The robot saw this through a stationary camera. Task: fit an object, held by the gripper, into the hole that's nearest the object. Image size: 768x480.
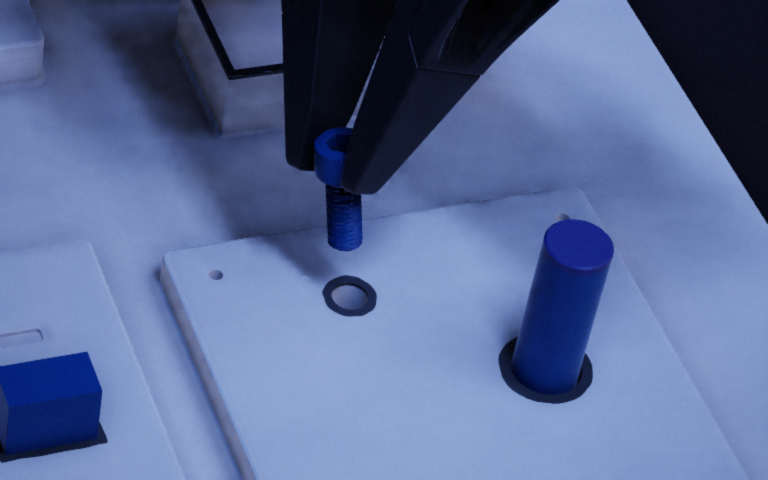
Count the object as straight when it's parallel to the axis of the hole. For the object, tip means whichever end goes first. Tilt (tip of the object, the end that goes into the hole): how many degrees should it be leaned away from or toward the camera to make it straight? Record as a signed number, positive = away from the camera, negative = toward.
5°

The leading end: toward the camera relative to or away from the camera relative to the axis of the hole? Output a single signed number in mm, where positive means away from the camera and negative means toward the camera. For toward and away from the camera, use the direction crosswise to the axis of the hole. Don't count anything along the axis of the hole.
-0.5

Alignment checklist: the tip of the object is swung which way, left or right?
right

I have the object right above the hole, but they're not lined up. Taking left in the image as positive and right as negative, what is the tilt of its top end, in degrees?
10°
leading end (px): [345, 241]
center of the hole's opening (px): [350, 296]
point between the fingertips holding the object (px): [336, 182]
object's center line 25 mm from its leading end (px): [342, 154]
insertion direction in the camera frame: [-0.14, 0.70, 0.70]
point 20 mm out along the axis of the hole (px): [361, 236]
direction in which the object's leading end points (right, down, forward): [0.02, 0.79, 0.62]
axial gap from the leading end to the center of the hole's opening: 17.8 mm
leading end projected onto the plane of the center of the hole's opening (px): [335, 294]
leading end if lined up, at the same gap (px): [360, 243]
